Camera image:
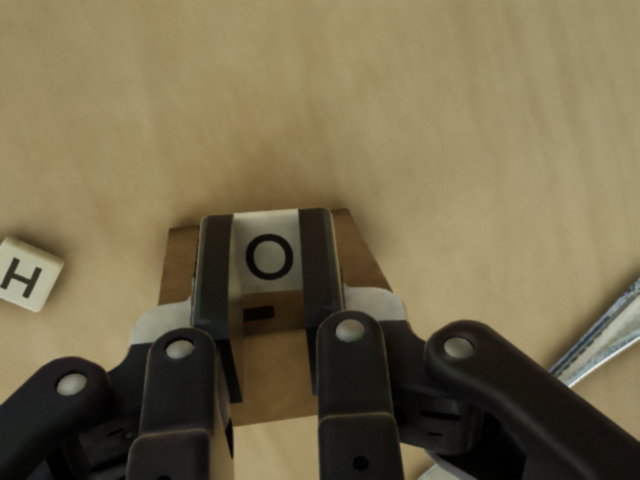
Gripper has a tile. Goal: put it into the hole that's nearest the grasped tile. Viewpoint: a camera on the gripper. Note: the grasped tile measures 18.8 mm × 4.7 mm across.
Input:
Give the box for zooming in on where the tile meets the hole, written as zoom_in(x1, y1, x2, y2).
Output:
zoom_in(50, 120, 390, 460)
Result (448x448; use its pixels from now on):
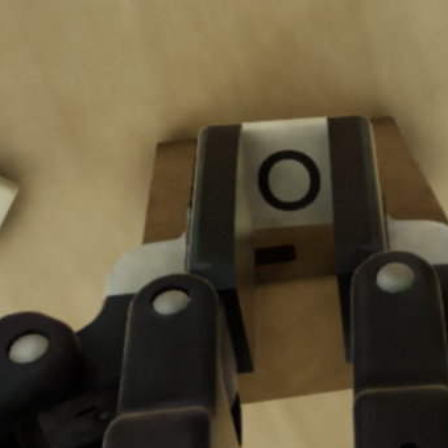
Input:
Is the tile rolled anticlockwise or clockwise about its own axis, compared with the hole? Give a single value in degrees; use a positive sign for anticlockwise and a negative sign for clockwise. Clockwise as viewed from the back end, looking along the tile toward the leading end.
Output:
-6
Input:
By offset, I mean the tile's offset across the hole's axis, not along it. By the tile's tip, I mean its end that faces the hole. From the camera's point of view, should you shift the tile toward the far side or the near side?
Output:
The near side
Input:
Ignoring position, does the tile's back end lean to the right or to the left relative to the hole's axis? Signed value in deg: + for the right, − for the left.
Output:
0
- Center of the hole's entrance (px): [238, 259]
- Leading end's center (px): [293, 222]
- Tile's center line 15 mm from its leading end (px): [285, 144]
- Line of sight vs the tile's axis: 66 degrees
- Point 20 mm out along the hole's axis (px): [224, 155]
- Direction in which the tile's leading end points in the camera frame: [0.07, 0.93, 0.36]
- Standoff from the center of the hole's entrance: 5.3 mm
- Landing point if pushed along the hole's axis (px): [296, 248]
